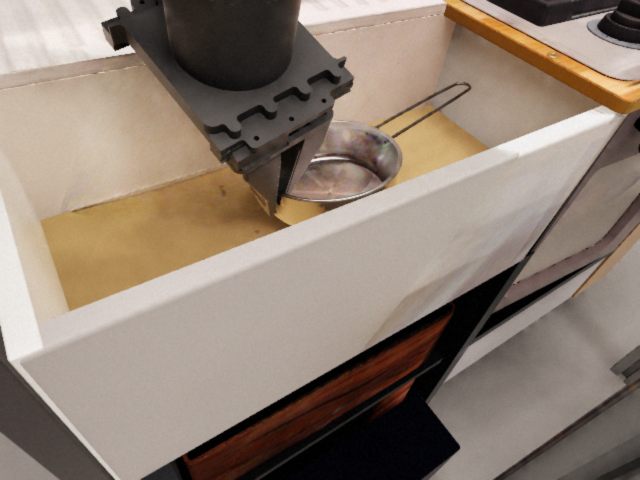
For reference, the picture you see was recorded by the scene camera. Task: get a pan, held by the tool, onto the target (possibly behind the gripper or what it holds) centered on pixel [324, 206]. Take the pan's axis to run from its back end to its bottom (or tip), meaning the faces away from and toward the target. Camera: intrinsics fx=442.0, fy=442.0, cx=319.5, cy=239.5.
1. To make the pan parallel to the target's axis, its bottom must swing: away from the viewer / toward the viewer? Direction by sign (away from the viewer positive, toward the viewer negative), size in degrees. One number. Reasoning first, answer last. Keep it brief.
Bottom at [328, 193]
30 mm back along its center line: [326, 157]
If it were straight, that would be at [333, 159]
The difference has a component of 1.9 px away from the viewer
At about 0.91 px/mm, that's 1.9 / 0.91 = 2.1 mm
Its back end leans asin(2.1 / 30) = 4° that way, so its bottom points toward the viewer
Answer: 4
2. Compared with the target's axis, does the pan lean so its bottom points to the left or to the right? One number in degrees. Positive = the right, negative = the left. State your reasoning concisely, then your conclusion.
Bottom at [328, 193]
30 mm back along its center line: [326, 157]
If it were straight, that would be at [333, 159]
The difference has a component of 7.3 px to the left
At about 1.5 px/mm, that's 7.3 / 1.5 = 4.9 mm
Its back end leans asin(4.9 / 30) = 9° that way, so its bottom points to the right
Answer: 9
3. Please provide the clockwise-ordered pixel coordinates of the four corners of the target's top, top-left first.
[38, 219], [429, 103], [555, 196], [105, 422]
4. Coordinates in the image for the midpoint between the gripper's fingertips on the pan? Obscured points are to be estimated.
[270, 206]
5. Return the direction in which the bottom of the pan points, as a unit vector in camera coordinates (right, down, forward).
[0.06, 0.73, 0.68]
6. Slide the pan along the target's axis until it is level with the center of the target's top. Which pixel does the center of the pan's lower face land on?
[327, 205]
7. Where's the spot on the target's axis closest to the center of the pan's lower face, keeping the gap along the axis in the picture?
[326, 194]
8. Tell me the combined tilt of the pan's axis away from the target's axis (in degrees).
10
